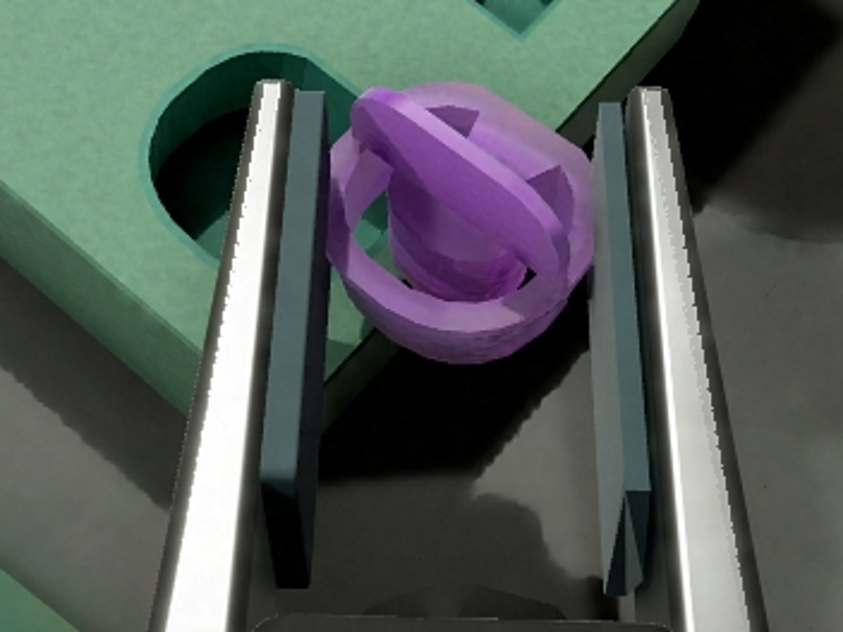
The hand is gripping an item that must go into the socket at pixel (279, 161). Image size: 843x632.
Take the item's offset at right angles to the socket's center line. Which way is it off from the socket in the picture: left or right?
Right
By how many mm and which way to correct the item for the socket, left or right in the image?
22.0 mm left
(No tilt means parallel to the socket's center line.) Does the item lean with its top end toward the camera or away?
away
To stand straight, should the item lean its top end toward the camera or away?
toward
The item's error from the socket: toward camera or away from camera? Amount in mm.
Toward camera, 11.4 mm.
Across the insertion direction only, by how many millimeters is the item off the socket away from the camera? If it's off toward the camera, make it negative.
-11.4 mm
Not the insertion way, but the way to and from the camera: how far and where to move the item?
11.4 mm farther from the camera
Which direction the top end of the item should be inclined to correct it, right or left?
It should be inclined to the right.
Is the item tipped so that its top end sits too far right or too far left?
left
